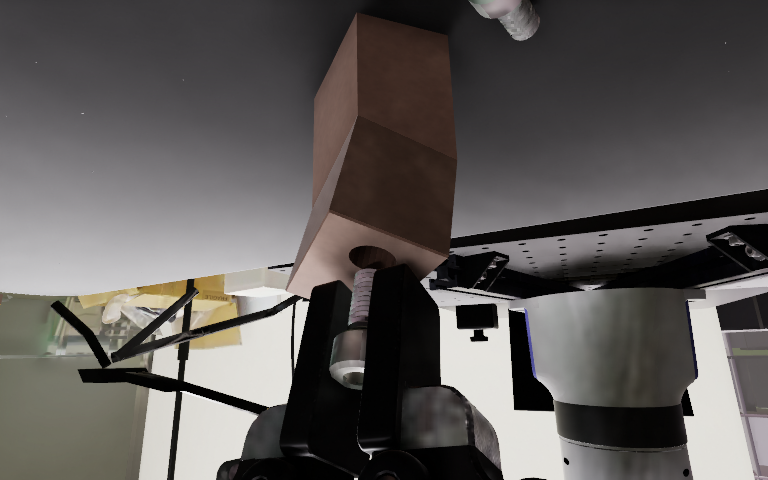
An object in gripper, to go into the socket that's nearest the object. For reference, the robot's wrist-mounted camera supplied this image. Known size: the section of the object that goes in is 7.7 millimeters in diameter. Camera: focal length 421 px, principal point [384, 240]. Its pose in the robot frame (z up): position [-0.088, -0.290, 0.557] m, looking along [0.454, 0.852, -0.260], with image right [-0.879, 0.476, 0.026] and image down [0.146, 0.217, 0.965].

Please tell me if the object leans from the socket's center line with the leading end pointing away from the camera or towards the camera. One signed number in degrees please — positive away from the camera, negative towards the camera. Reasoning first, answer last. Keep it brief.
Leading end at [370, 278]
20 mm back along its center line: [361, 356]
If it were straight, that would be at [354, 359]
The difference has a component of 3.7 px towards the camera
At about 1.58 px/mm, that's 3.7 / 1.58 = 2.3 mm
Its rear end leans asin(2.3 / 20) = 7° that way, so its leading end points away from the camera
Answer: +7
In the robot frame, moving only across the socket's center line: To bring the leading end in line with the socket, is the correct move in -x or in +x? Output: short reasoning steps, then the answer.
Move right ≈ -0.5 mm, along [-0.82, 0.52, 0.22]
Move away from the camera ≈ -6.8 mm, along [0.57, 0.76, 0.32]
x: -0.5 × -0.82 + -6.8 × 0.57 = -3.5 mm
Answer: -x
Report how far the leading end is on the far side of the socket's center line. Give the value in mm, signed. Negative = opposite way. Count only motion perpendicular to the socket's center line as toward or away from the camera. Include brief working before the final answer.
Leading end at [370, 278], socket at [372, 259]
Gap along the axis ≈ 1.0 mm
Pushed straight in, it lands at [371, 274]
Its miss has a component of 14.9 px away from the camera
Scale that way ≈ 2.19 px/mm
Offset = 14.9 / 2.19 = 6.8 mm
Answer: +6.8
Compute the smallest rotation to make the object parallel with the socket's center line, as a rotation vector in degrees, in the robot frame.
[-3, 7, 3]
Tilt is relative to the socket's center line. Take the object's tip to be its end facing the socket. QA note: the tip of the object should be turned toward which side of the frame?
Right
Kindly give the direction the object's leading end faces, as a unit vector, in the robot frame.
[0.12, 0.43, -0.89]
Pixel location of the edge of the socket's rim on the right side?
[396, 264]
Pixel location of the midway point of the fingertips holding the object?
[380, 297]
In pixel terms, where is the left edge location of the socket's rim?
[348, 254]
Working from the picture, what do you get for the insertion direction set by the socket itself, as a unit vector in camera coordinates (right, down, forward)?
[0.16, -0.81, 0.57]
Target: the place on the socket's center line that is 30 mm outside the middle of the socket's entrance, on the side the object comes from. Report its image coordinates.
[344, 394]
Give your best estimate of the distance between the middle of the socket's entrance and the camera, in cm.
9.6 cm
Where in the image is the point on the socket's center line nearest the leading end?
[371, 263]
